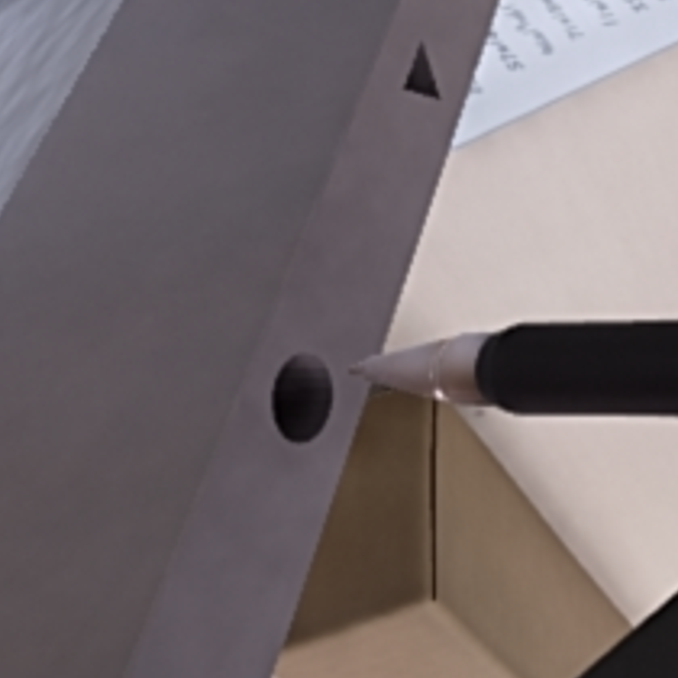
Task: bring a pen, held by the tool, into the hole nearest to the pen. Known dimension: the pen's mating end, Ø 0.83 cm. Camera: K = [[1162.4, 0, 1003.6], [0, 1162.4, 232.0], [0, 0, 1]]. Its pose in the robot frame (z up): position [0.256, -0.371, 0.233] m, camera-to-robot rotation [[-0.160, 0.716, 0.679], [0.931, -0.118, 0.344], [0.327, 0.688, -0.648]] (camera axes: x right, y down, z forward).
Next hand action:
Tilt the pen's tail end 14° away from the camera, pivoting on its leading end. Move the pen 3.3 mm down in the image and 7.1 mm away from the camera. Then slide it straight in.
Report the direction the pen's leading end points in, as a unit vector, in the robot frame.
[0.39, -0.78, -0.48]
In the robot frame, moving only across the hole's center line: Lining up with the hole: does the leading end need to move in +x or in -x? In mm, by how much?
+x, 7.3 mm
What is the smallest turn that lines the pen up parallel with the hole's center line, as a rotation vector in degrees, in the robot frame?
[-9, 1, -10]
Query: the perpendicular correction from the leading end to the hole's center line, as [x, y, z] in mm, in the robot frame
[7.3, 2.4, -1.3]
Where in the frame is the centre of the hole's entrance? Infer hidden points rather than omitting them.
(303, 398)
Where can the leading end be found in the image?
(351, 369)
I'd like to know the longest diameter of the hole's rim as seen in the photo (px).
92 px
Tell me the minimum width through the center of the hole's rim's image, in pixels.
61 px
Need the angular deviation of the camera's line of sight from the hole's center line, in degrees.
55°
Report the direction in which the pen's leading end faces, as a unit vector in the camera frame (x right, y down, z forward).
[-0.95, 0.04, 0.31]
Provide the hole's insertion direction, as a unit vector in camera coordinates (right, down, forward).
[-1.00, 0.03, 0.08]
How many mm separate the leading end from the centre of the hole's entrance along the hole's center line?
10.9 mm
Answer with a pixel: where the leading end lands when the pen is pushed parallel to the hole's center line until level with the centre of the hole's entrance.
(264, 372)
